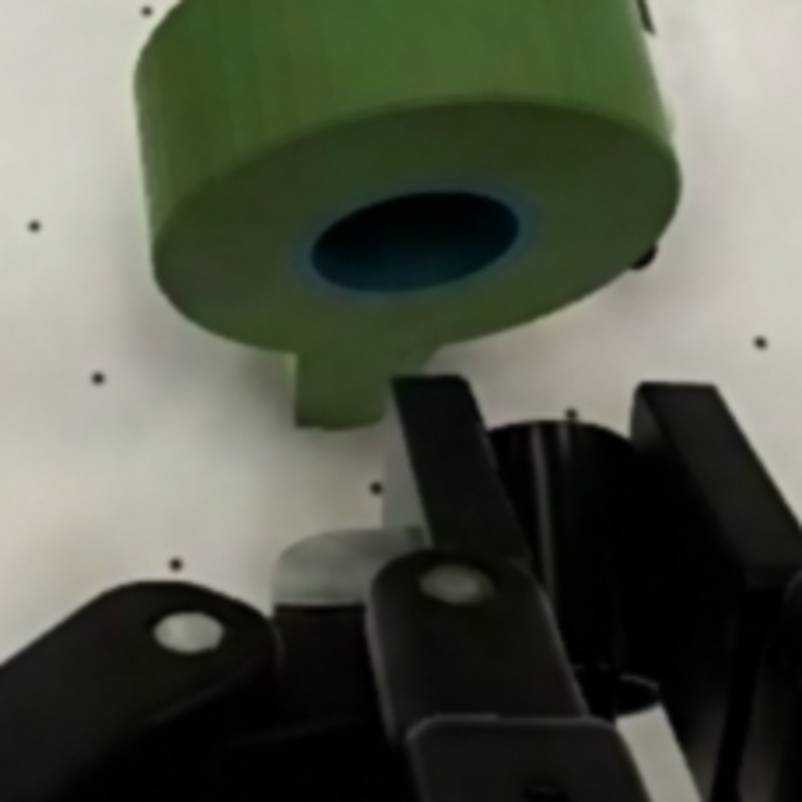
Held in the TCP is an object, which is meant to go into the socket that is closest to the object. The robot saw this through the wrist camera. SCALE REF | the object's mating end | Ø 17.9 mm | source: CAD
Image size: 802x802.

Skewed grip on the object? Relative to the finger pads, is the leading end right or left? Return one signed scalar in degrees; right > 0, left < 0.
0
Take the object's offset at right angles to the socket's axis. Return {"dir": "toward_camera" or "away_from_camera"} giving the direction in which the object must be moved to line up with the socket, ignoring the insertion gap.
{"dir": "toward_camera"}
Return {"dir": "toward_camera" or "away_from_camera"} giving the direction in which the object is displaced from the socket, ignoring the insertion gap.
{"dir": "away_from_camera"}
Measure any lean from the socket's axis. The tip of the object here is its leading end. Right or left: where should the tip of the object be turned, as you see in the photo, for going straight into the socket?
left
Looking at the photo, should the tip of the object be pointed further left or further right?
It should be pointed further left.
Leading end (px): (543, 451)
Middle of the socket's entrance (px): (414, 244)
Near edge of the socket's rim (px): (402, 195)
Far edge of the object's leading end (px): (547, 482)
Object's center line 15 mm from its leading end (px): (554, 609)
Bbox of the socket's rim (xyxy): [311, 191, 518, 292]
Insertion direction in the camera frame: [-0.08, -0.89, 0.46]
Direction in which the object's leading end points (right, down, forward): [0.04, -0.89, 0.45]
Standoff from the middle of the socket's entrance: 22.3 mm
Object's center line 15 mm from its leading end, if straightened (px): (576, 608)
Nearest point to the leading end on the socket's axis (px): (453, 456)
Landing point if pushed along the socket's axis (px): (499, 240)
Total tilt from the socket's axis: 7°
